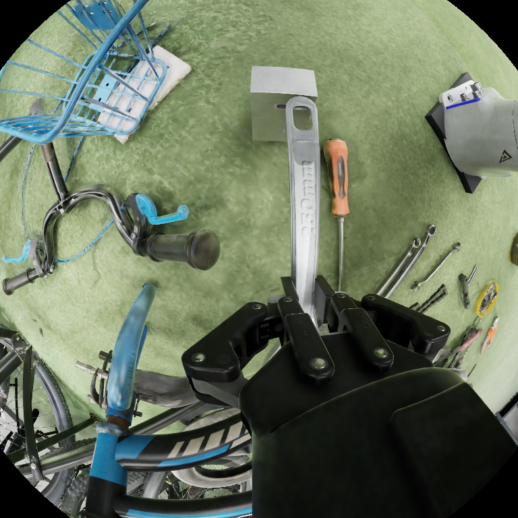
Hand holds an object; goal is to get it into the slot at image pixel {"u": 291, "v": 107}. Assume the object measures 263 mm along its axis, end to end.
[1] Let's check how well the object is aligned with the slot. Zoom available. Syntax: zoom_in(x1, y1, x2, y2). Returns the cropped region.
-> zoom_in(220, 30, 380, 190)
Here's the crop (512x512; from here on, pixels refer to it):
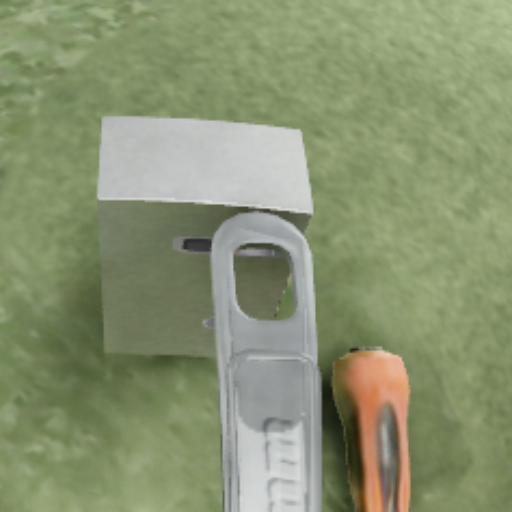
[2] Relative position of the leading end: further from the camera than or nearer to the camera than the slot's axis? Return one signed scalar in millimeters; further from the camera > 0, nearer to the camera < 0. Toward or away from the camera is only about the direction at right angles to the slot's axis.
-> -21.8
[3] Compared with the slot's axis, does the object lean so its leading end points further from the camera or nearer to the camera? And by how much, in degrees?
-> nearer, 11 degrees
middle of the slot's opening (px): (229, 247)
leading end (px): (257, 215)
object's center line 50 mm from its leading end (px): (268, 398)
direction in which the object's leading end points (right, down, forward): [-0.01, -0.98, -0.20]
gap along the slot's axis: 7.0 mm
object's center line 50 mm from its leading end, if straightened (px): (269, 382)
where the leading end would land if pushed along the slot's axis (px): (255, 196)
